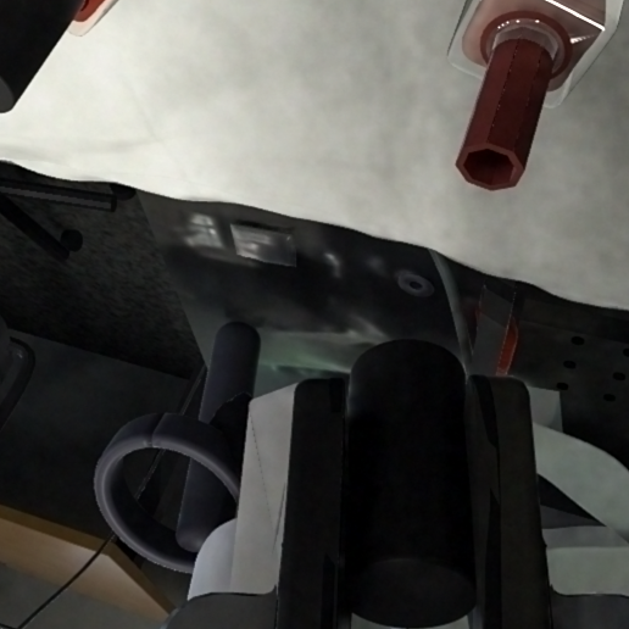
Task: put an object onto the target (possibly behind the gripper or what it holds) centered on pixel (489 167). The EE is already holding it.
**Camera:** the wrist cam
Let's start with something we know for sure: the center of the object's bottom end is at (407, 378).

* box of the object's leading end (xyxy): [350, 337, 465, 415]
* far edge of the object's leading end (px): (400, 415)
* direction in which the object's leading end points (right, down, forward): [0.08, -0.69, 0.72]
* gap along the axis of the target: 50.5 mm
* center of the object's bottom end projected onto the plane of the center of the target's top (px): (486, 129)
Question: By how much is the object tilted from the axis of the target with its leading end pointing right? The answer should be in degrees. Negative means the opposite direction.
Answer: -13
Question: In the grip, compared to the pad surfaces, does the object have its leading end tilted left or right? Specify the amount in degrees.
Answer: right, 1 deg
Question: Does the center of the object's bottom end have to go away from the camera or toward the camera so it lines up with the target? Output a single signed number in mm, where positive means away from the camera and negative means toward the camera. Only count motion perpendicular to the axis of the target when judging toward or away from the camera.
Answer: 9.3
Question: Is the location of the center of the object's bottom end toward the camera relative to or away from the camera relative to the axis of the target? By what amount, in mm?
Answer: toward, 9.3 mm
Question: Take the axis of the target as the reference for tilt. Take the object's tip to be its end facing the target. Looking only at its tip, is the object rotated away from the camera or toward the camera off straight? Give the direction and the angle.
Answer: Away from the camera, 18°
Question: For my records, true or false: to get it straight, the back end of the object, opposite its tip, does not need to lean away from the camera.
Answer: False
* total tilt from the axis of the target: 22 deg
